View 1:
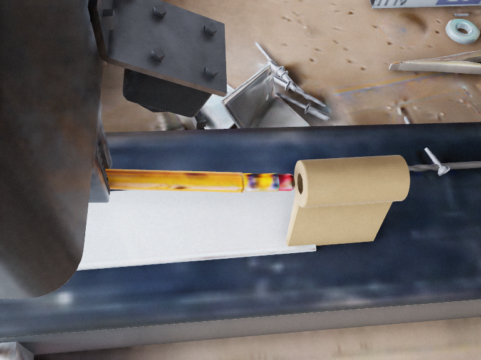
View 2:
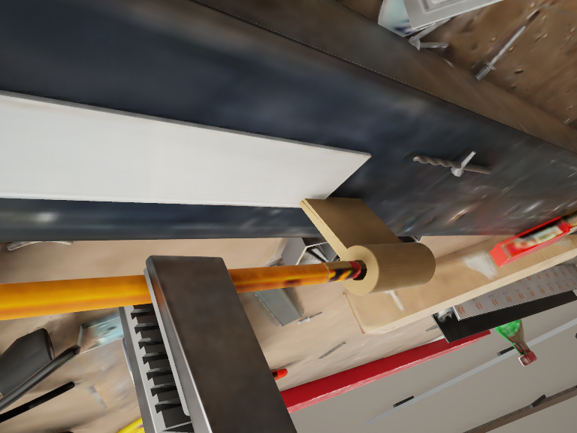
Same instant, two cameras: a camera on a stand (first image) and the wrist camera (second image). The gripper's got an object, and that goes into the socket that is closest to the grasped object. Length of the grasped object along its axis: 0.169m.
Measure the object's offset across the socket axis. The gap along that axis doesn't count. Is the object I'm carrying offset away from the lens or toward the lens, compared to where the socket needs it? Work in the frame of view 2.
It's offset toward the lens.
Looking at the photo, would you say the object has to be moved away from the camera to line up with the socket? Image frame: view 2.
Yes
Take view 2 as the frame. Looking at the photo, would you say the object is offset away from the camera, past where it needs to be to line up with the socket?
No
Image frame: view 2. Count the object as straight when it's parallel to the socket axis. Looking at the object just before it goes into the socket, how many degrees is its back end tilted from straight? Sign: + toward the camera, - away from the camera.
+4°
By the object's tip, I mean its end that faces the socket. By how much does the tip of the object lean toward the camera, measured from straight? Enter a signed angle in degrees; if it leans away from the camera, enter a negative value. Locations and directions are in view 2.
-4°
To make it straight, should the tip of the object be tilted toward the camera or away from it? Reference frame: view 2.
The tip should be tilted 4° toward the camera.
